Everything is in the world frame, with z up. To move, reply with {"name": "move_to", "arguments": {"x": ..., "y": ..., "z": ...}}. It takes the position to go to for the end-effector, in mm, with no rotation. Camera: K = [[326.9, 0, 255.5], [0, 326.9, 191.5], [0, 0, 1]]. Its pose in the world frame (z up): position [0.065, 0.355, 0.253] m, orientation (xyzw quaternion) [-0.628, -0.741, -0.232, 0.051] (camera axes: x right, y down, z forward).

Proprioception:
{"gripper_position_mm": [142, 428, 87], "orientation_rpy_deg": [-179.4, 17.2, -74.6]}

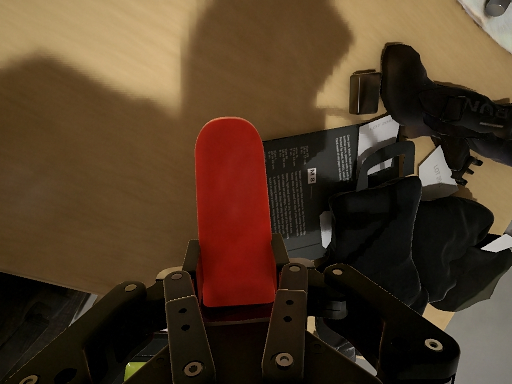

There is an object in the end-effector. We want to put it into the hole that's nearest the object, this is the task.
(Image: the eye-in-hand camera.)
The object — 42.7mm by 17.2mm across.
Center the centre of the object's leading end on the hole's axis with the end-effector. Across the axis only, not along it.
{"name": "move_to", "arguments": {"x": 142, "y": 429, "z": 84}}
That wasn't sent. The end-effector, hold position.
{"name": "move_to", "arguments": {"x": 142, "y": 428, "z": 87}}
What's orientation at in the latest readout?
[-179.4, 17.2, -74.6]
